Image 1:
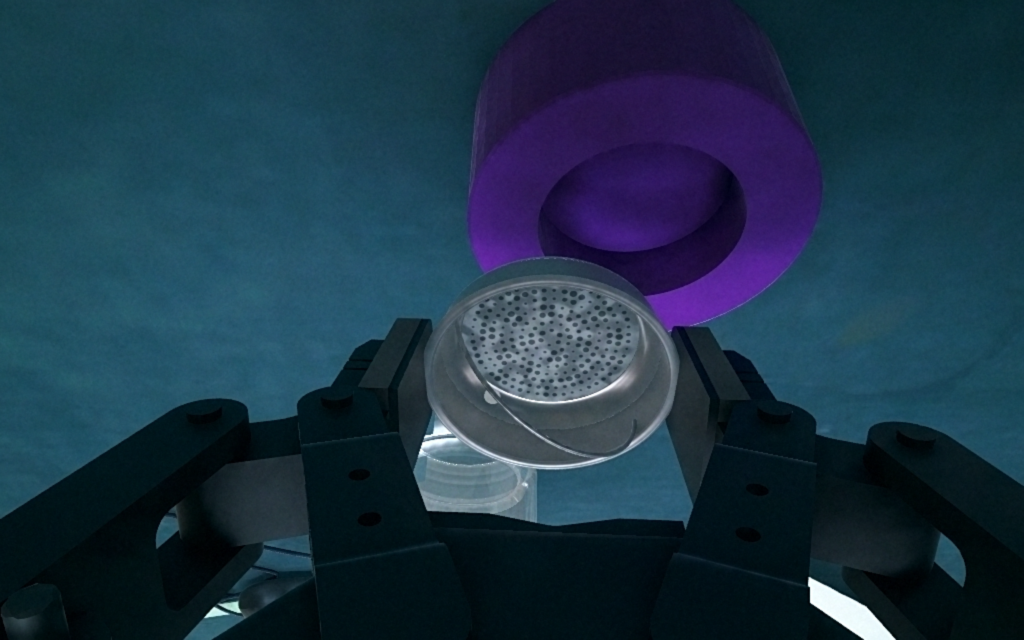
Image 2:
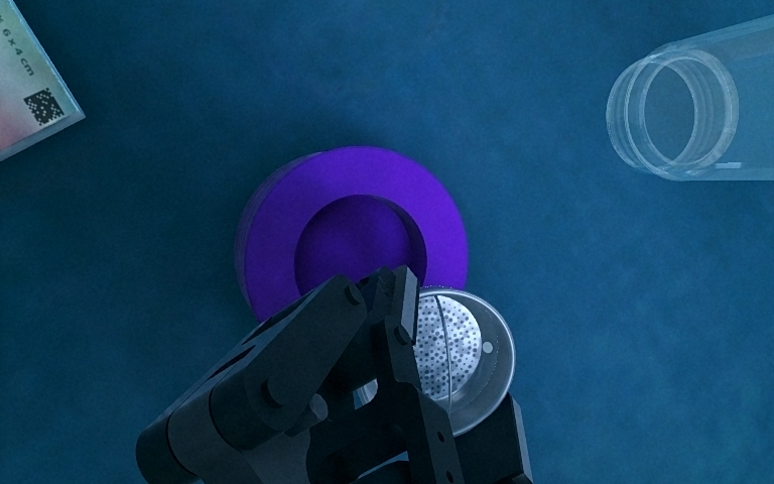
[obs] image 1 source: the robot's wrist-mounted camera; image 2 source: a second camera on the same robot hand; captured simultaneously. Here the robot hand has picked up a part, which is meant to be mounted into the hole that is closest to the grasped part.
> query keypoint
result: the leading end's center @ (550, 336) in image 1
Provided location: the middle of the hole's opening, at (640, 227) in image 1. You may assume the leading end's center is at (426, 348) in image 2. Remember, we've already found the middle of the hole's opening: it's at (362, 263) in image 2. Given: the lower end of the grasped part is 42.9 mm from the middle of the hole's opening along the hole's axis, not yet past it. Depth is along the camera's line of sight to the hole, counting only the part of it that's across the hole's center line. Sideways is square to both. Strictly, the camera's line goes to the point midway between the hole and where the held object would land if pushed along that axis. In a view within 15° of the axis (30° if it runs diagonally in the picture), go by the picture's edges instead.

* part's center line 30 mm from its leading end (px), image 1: (549, 438)
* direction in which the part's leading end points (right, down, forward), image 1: [0.04, -0.61, 0.79]
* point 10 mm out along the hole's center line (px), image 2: (369, 266)
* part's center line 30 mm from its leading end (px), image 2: (449, 389)
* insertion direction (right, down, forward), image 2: [-0.31, -0.09, 0.95]
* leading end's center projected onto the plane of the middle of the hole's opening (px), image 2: (386, 322)
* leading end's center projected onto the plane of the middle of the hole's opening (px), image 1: (546, 204)
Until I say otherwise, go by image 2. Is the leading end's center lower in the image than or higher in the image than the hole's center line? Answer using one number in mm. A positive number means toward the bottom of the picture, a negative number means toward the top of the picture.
16
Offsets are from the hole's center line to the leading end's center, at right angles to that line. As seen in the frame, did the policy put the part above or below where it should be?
Below
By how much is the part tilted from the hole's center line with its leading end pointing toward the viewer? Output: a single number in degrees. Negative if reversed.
-2.5
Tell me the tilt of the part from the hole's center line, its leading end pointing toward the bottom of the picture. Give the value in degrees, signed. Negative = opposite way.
-11.8
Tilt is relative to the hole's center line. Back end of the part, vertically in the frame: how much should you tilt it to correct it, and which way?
11.8°, up
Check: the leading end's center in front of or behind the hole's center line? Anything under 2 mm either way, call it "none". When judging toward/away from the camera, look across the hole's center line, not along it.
behind
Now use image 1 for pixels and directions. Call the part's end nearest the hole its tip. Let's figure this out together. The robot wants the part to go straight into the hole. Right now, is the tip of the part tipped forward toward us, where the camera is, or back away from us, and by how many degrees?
Back away from us, 12.0 degrees.
